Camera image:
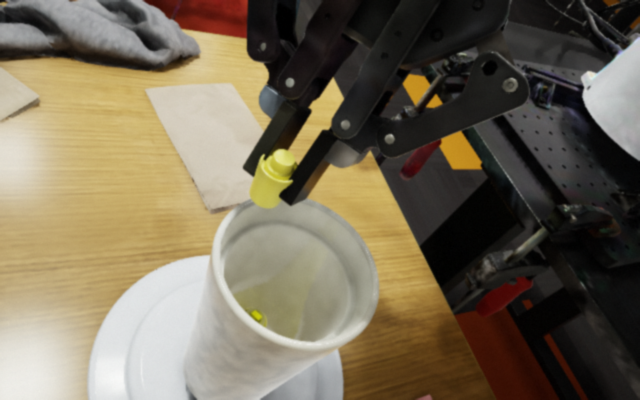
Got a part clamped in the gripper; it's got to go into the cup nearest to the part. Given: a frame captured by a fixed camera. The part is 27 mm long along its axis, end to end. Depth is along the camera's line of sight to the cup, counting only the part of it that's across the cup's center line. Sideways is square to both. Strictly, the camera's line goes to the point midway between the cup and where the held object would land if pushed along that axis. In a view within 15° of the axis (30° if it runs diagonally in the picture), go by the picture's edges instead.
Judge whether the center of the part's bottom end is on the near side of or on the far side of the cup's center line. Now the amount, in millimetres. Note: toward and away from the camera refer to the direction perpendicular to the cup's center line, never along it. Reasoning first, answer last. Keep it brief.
Leading end at (264, 195), cup at (300, 263)
Gap along the axis ≈ 27.9 mm
Pushed straight in, it lands at (247, 228)
Its miss has a component of 2.0 px to the far side
Scale that way ≈ 1.56 px/mm
Offset = 2.0 / 1.56 = 1.3 mm
Answer: 1.3 mm to the far side
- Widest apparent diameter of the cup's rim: 163 px
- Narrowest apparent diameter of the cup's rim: 129 px
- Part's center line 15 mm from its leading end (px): (275, 175)
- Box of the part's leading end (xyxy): [248, 182, 280, 208]
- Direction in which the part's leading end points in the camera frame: [-0.39, 0.59, 0.70]
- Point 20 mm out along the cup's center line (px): (316, 242)
